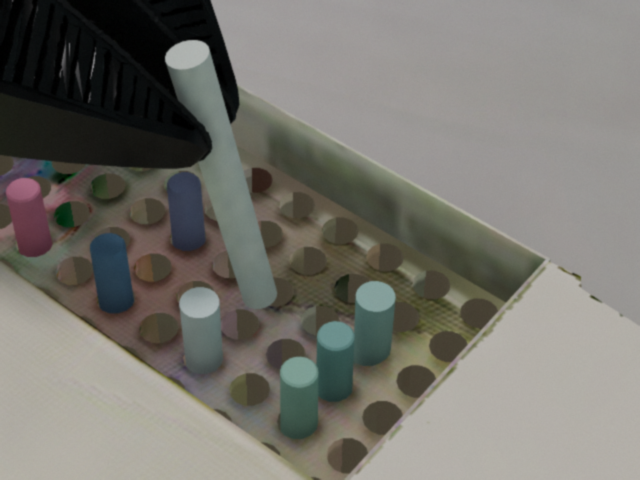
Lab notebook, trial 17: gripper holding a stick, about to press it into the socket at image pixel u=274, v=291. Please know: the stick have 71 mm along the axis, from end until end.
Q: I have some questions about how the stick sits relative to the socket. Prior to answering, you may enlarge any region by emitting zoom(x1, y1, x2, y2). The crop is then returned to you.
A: zoom(160, 160, 370, 370)
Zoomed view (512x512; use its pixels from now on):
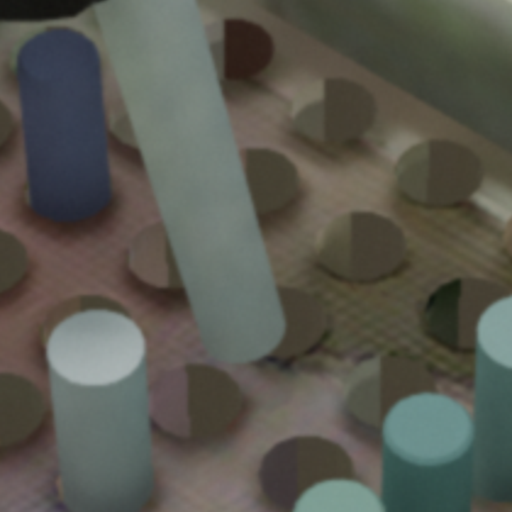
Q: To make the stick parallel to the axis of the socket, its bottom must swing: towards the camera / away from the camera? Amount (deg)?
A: Away, 2°
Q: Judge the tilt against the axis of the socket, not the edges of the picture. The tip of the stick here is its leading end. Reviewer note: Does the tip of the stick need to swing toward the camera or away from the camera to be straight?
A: The tip needs to swing 2° away from the camera.
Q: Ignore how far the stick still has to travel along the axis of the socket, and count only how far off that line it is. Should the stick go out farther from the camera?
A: Yes
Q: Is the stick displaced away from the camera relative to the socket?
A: No
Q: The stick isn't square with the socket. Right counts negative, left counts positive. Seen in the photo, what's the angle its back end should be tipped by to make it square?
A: -10°
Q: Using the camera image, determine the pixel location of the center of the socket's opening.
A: (279, 321)
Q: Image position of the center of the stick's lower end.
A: (244, 334)
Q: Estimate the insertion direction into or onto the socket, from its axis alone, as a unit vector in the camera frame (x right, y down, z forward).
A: [-0.01, 0.67, 0.74]
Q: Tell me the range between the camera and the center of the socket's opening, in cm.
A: 31.2 cm
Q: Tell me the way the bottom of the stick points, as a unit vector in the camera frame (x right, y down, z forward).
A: [0.16, 0.68, 0.72]
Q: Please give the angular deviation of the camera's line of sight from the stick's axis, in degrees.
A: 42°
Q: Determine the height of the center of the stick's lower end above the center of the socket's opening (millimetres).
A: 7.0 mm
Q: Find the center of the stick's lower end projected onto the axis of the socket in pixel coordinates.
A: (278, 273)
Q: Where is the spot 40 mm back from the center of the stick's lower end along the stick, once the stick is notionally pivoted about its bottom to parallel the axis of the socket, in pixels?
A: (234, 29)
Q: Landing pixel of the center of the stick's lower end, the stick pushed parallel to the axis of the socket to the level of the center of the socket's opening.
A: (246, 381)
